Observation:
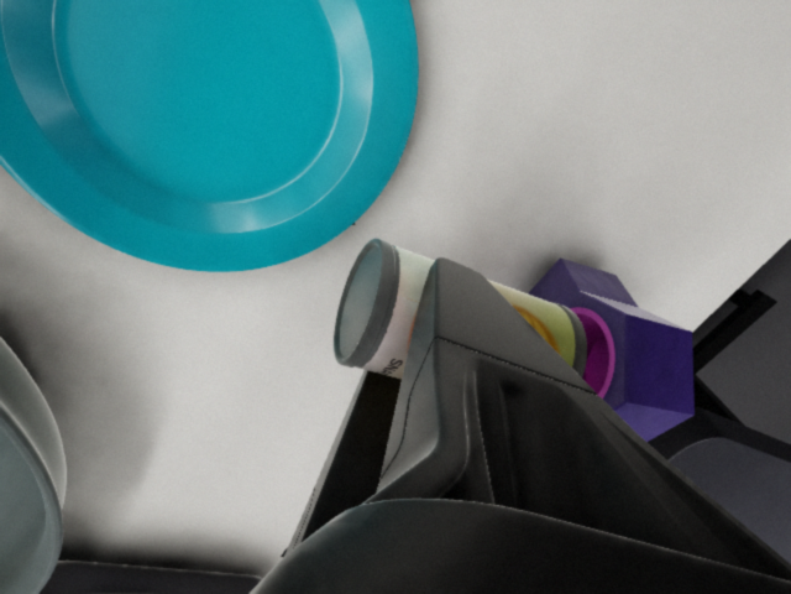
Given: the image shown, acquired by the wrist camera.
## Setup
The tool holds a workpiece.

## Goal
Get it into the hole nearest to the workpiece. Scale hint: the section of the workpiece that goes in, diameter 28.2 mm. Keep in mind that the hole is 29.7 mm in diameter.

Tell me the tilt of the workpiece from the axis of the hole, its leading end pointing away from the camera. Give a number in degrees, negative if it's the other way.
0.8
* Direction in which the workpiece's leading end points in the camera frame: [0.90, 0.27, 0.34]
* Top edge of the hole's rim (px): (579, 313)

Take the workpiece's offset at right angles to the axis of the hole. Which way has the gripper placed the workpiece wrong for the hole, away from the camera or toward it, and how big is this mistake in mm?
Toward the camera, 17.0 mm.

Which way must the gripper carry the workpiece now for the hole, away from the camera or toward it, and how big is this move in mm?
Away from the camera, 17.0 mm.
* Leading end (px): (544, 358)

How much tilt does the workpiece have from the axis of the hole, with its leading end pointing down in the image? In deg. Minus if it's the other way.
3.4

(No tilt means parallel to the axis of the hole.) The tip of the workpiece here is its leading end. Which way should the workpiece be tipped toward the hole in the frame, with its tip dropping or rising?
rising
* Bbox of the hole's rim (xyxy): [538, 313, 609, 411]
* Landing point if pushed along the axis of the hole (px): (614, 373)
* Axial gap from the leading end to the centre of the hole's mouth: 2.29 cm
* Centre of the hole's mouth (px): (570, 361)
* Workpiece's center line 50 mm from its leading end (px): (359, 304)
